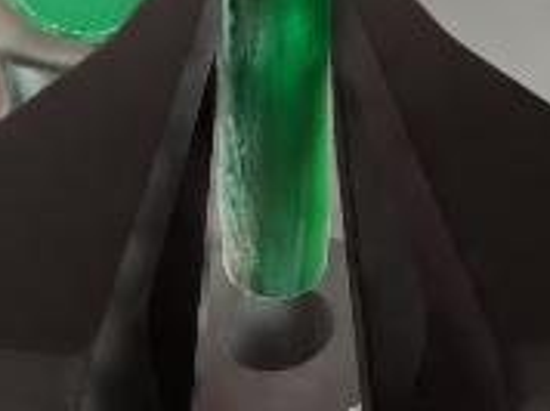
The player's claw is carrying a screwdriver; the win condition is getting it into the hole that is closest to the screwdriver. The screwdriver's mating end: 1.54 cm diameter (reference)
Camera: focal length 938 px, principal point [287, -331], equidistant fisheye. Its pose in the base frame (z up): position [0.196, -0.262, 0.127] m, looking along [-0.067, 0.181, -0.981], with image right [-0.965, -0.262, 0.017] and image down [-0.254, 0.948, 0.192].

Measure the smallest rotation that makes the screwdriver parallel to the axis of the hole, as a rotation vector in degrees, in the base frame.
[0, 0, 13]
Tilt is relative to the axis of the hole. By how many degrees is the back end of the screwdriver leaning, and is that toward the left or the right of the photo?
12.6°, toward the right.
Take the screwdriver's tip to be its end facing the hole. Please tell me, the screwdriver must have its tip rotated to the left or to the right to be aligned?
To the right.
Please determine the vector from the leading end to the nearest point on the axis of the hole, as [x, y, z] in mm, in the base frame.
[2.1, 1.1, 0.1]
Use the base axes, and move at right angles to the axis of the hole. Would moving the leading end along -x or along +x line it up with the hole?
+x
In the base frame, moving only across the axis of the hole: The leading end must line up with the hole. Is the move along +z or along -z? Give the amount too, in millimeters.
+z, 0.1 mm
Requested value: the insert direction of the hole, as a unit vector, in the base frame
[-0.46, 0.89, 0.00]
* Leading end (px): [275, 279]
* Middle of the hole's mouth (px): [277, 327]
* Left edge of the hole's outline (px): [221, 344]
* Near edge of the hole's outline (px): [293, 368]
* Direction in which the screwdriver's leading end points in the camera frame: [-0.01, 0.98, 0.19]
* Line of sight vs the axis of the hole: 40.3°
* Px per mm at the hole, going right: 6.3
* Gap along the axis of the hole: 12.1 mm
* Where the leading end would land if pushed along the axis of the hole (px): [292, 325]
